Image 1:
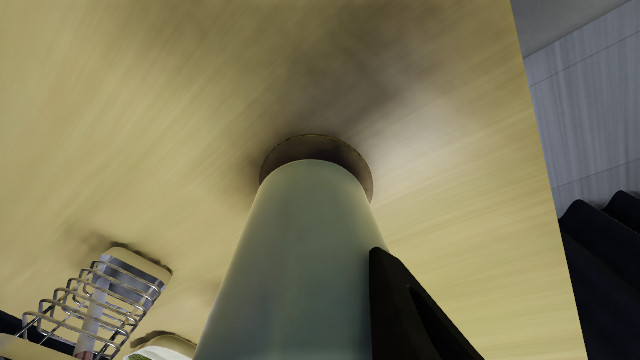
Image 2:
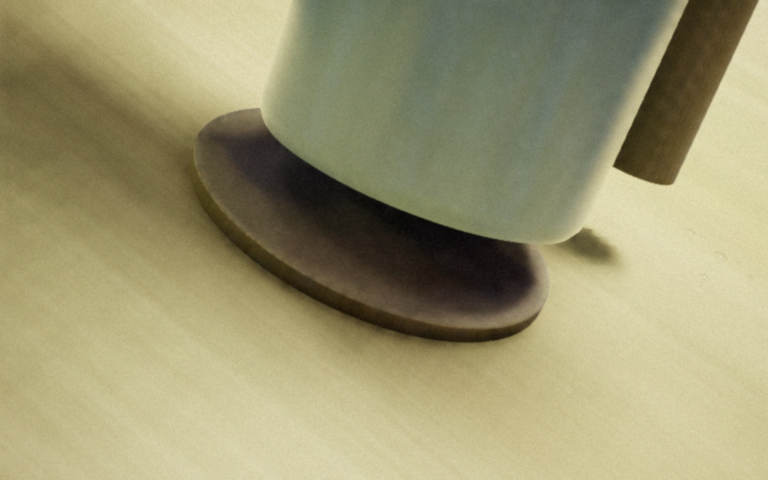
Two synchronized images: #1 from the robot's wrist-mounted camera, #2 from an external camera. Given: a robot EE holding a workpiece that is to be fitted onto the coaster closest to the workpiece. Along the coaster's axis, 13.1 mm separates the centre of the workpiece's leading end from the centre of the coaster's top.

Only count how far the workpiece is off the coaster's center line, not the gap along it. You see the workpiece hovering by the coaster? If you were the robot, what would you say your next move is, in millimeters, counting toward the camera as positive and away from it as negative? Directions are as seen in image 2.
+1.9 mm
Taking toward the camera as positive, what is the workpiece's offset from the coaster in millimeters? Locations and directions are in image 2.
-1.9 mm
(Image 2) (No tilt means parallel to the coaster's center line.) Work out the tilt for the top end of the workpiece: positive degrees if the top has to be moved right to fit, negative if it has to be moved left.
+4°
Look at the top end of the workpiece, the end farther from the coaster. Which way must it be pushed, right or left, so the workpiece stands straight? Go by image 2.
Right
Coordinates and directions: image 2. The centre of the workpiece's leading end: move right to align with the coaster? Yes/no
no
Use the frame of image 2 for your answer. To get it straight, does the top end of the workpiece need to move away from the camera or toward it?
Toward
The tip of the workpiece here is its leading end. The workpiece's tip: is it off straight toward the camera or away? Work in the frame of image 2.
Toward, by 8°.
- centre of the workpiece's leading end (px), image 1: (311, 206)
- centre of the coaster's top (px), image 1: (314, 190)
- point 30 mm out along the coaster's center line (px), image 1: (308, 216)
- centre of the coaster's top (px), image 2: (377, 207)
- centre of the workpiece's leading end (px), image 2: (420, 166)
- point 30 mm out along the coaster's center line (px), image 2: (429, 96)
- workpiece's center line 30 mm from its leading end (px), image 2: (468, 45)
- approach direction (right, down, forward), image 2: [-0.39, 0.81, 0.44]
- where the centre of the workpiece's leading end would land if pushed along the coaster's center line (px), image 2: (398, 213)
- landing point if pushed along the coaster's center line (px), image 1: (313, 196)
